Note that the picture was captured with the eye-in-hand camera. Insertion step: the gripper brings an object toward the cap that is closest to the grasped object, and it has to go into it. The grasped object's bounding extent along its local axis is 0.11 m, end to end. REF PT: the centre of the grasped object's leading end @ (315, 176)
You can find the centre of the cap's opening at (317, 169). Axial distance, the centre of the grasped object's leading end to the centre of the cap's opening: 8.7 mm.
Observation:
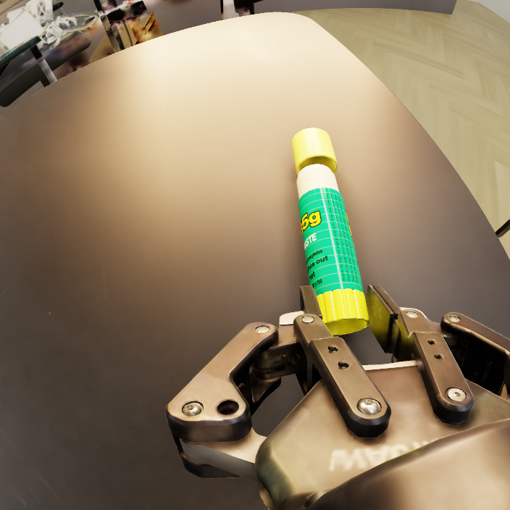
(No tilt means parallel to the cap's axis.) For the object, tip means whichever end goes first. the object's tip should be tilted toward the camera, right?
yes

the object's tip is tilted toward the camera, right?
no

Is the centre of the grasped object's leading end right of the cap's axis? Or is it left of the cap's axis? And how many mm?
Left, 2 mm

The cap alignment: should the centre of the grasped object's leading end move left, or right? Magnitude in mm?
Right, 2 mm

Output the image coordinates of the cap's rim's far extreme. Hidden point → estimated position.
(319, 180)

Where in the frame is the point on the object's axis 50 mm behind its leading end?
(326, 234)

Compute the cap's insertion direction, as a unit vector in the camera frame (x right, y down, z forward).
[-0.08, -0.96, 0.26]

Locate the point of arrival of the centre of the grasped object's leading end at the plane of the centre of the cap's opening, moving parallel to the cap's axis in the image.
(313, 167)
